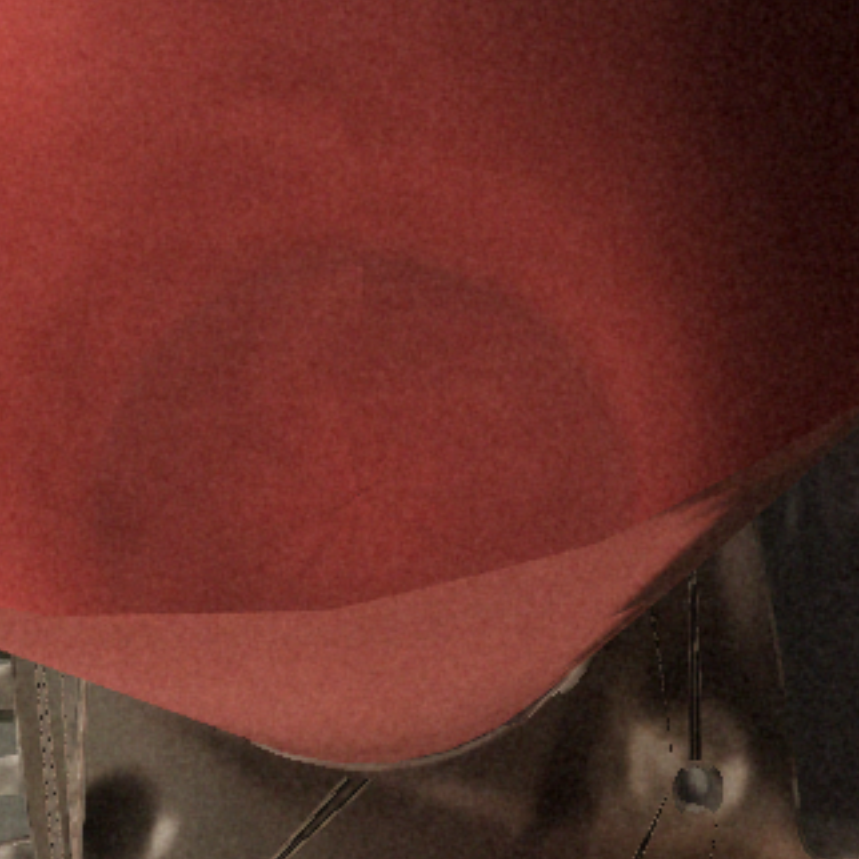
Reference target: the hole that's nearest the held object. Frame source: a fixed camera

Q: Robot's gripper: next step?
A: Tilt the held object's upper end 4 degrees down in the image, pivoting on its lower end. Then push it straight in.
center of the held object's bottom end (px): [357, 495]
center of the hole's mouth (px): [362, 499]
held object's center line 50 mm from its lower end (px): [280, 166]
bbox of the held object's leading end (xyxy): [99, 260, 622, 763]
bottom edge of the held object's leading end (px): [359, 764]
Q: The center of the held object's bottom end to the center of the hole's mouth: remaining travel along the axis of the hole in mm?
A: Hard to tell when looking along the axis: roughly 0 to 11 mm. A look from the side would settle it.
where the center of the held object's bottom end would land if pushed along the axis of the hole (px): [359, 501]
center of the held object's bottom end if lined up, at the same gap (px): [359, 493]
